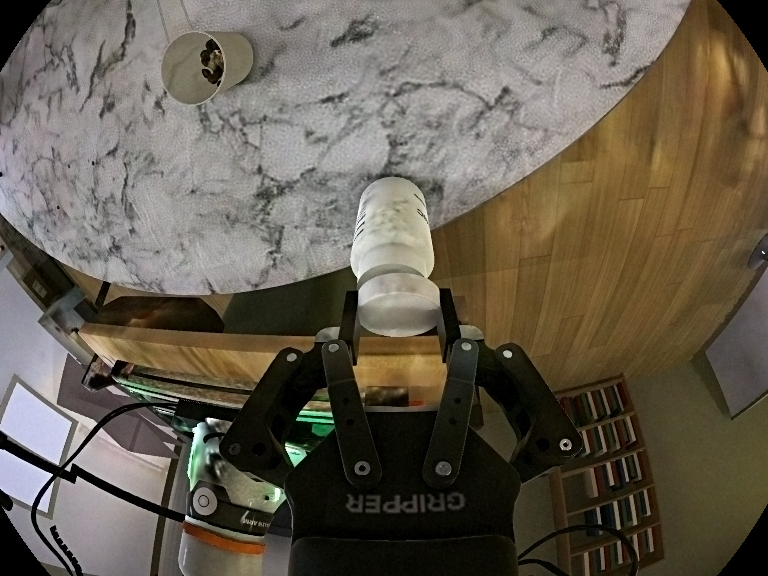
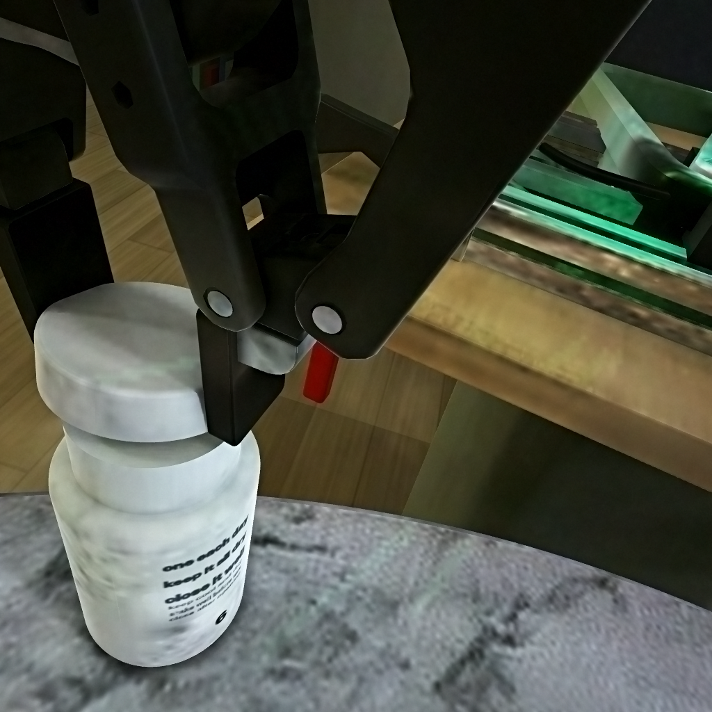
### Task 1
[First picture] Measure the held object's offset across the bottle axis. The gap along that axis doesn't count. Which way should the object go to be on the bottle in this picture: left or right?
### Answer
left
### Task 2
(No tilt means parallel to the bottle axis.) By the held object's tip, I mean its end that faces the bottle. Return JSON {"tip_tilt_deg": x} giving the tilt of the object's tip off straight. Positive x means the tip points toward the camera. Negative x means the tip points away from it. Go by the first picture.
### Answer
{"tip_tilt_deg": 8}
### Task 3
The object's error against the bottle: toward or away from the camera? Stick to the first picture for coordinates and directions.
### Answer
Away
